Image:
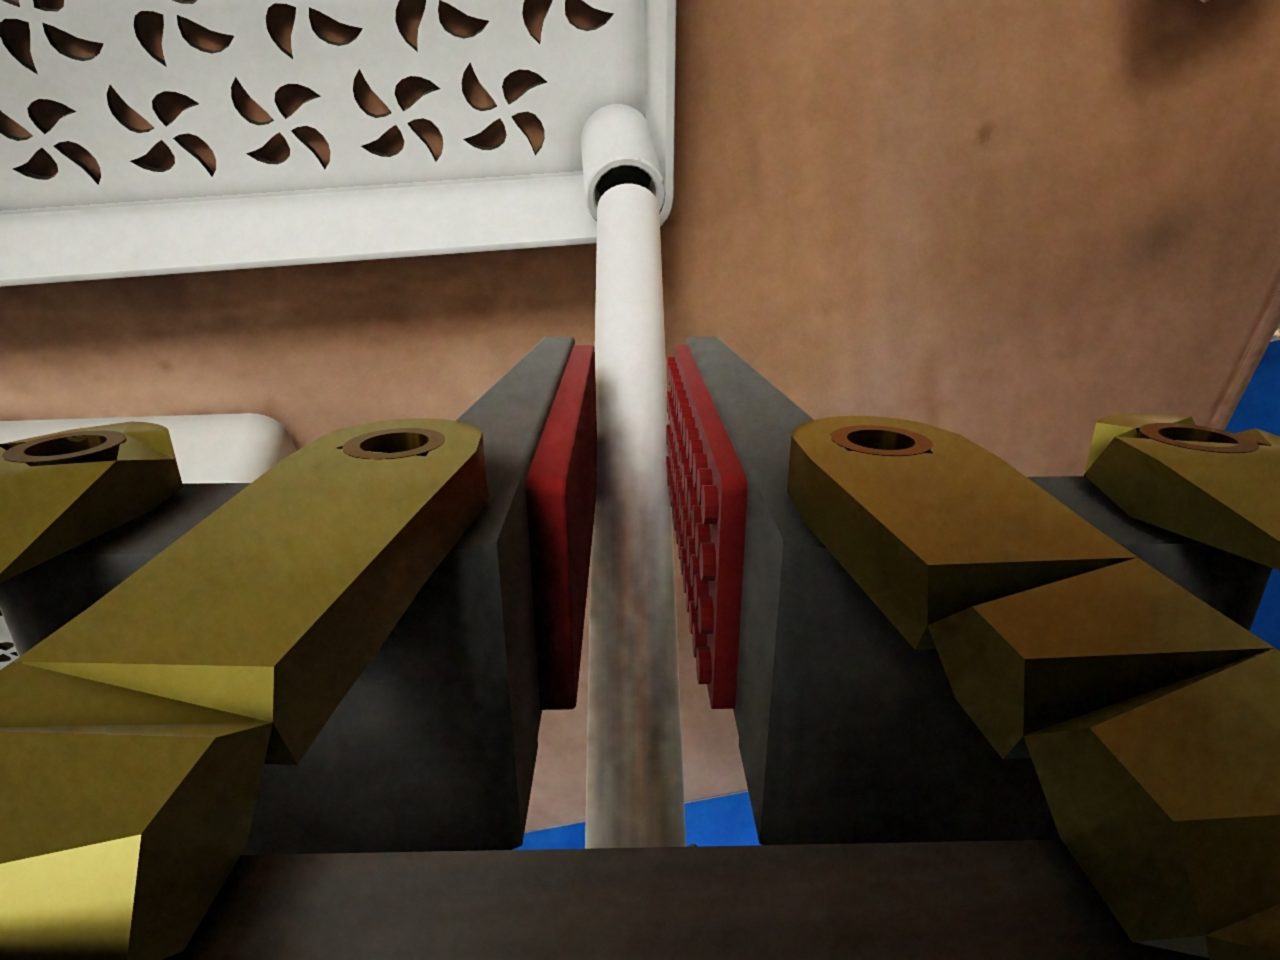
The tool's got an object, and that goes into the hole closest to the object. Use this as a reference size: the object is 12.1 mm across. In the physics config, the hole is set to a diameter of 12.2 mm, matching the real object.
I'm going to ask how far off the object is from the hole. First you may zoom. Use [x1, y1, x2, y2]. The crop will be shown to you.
[530, 140, 750, 360]
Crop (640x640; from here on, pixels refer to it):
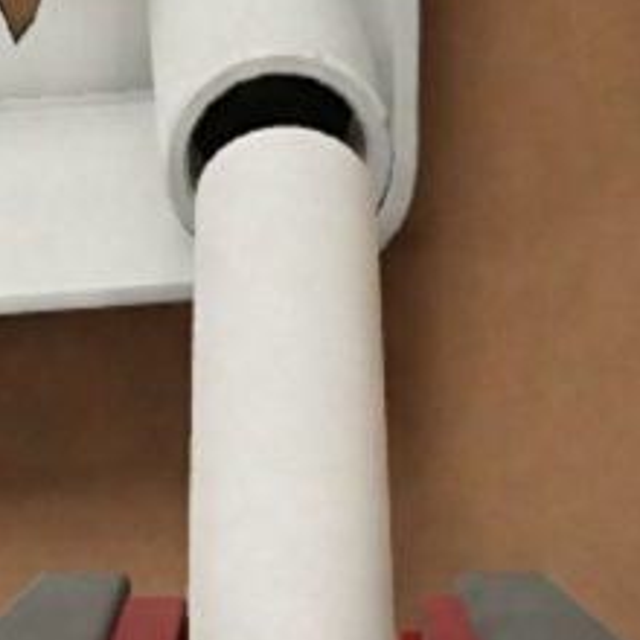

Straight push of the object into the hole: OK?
Not yet. Swing the object's back end 6° right and 11° toward the camera, pivoting on its leading end. Shift the object 0.5 mm toward the camera. Then guide it straight in.
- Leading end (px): (286, 200)
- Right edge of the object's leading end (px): (375, 190)
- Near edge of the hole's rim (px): (264, 77)
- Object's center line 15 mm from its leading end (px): (287, 360)
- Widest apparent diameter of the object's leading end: 179 px
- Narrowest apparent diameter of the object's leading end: 146 px
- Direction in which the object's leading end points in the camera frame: [-0.02, -0.87, 0.49]
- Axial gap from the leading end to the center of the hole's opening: 3.8 mm
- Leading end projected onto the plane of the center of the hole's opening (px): (281, 171)
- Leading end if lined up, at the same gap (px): (283, 193)
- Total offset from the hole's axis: 0.5 mm
